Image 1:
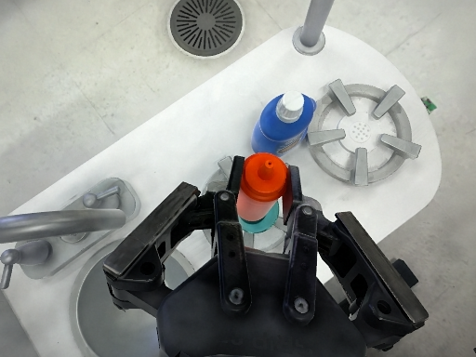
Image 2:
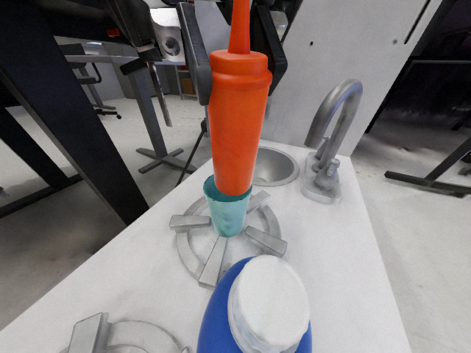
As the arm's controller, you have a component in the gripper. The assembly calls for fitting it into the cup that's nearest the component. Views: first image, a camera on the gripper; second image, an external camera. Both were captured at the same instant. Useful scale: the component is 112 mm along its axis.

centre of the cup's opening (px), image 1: x=254, y=208
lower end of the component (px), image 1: x=251, y=203
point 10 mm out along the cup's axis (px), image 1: x=255, y=208
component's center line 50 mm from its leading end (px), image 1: x=257, y=190
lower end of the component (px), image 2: x=233, y=180
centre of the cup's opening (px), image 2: x=227, y=184
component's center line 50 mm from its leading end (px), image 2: x=235, y=134
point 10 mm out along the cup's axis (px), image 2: x=227, y=177
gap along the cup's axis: 7.3 mm
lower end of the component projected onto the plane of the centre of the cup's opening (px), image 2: x=233, y=186
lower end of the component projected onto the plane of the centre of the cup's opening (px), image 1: x=251, y=203

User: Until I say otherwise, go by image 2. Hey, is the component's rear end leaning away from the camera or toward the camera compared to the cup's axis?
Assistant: toward

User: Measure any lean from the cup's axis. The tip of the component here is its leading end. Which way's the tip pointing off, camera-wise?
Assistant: Away from the camera.
